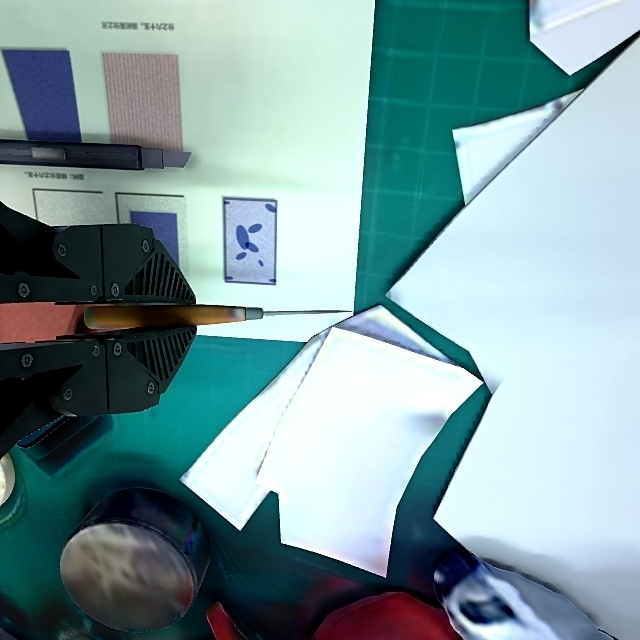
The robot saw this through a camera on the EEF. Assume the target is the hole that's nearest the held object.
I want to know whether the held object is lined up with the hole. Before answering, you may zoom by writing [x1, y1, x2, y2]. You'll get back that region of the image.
[30, 240, 180, 390]
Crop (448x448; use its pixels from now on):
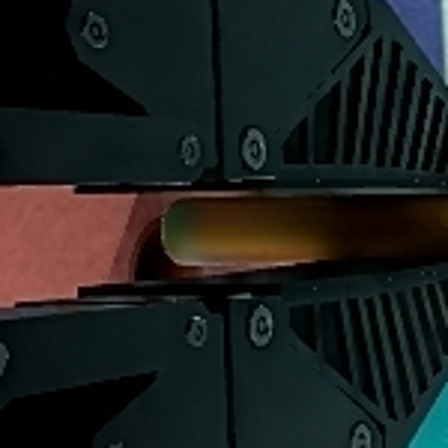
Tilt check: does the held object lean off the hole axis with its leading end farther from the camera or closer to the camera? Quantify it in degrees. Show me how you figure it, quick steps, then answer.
If it were straight, the held object would be seen about 58° from end-on
It's seen about 64° from end-on
Its tail end leans 64 - 58 = 6° farther from the camera, so its leading end points closer to the camera
So: Closer, 6 degrees
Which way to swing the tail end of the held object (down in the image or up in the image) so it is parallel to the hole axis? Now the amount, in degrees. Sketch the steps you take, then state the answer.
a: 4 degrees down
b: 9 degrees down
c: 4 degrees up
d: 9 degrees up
Leading end at (174, 231)
30 mm back along its center line: (360, 227)
If it were straight, that would be at (351, 240)
The difference has a component of 13.7 px up in the image
At about 6.08 px/mm, that's 13.7 / 6.08 = 2.3 mm
Its tail end leans asin(2.3 / 30) = 4° that way, so its leading end points down in the image
So: a
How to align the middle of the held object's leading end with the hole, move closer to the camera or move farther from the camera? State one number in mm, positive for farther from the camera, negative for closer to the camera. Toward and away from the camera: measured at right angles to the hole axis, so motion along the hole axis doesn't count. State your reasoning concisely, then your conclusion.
Leading end at (174, 231), hole at (167, 273)
Gap along the axis ≈ 3.1 mm
Pushed straight in, it lands at (156, 230)
Its miss has a component of 13.8 px closer to the camera
Scale that way ≈ 3.75 px/mm
Offset = 13.8 / 3.75 = 3.7 mm
So: +3.7
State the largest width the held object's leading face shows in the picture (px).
66 px
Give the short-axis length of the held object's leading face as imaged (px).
33 px
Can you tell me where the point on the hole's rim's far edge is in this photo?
(196, 274)
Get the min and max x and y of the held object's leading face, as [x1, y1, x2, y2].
[157, 198, 190, 264]
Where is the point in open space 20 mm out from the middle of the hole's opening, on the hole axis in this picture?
(282, 279)
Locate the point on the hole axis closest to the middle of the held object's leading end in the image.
(184, 274)
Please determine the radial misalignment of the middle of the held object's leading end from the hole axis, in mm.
7.9 mm
